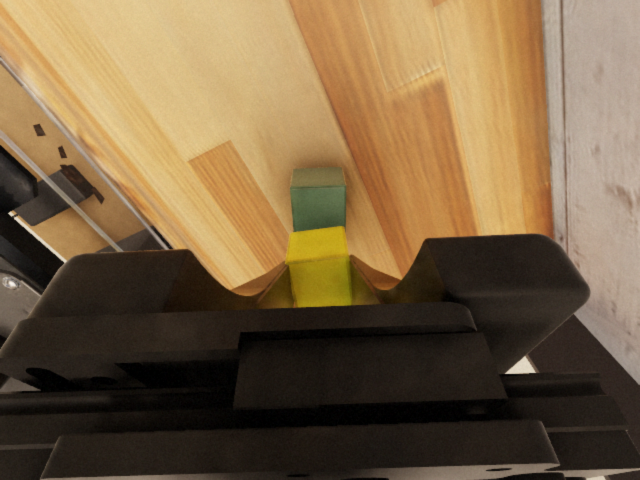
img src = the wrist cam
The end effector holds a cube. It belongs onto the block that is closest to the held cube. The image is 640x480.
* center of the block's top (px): [319, 235]
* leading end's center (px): [320, 252]
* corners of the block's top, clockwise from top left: [289, 187], [347, 185], [345, 275], [297, 277]
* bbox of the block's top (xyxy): [289, 185, 347, 277]
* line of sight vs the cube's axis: 32°
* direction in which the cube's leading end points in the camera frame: [-0.01, -0.49, 0.87]
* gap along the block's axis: 14.8 mm
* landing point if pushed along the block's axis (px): [320, 237]
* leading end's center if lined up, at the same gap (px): [320, 250]
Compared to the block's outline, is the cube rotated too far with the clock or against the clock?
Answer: against
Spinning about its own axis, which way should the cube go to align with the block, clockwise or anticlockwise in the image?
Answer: It should go clockwise.
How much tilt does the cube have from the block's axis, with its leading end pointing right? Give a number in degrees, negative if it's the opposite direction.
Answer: 0
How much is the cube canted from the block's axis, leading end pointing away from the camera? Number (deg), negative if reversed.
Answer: +4
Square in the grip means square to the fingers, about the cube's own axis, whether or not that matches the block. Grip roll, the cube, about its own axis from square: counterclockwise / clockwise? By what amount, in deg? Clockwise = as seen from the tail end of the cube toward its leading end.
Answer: counterclockwise, 5°
